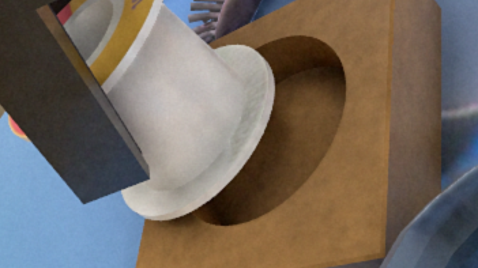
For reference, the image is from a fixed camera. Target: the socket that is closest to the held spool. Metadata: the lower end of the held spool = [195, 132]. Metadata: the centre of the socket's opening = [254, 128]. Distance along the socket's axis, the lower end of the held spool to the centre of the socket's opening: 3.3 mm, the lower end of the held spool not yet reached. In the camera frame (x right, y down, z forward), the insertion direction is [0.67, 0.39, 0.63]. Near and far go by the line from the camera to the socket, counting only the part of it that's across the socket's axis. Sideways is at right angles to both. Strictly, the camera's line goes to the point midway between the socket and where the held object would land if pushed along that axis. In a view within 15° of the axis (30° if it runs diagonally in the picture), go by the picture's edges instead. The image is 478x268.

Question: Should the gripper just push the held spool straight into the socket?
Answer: No. Swing the held spool's back end 3 degrees toward the bottom of the picture and 3 degrees to the near side, pivoting on its leading end. Move the held spool 9.4 mm toward the top of the picture and 14.3 mm to the near side. Then slide it straight in.
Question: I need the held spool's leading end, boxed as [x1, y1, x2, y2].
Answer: [126, 50, 274, 220]
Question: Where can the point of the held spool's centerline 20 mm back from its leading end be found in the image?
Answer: [137, 87]
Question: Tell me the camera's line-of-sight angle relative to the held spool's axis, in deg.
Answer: 59
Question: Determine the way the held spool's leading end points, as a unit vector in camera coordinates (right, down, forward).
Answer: [0.66, 0.45, 0.60]
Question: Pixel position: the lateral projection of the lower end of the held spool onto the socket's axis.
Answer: [245, 121]
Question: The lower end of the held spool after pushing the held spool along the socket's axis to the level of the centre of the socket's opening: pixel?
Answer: [203, 139]
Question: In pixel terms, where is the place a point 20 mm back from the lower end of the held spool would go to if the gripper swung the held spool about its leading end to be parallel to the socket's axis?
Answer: [136, 92]
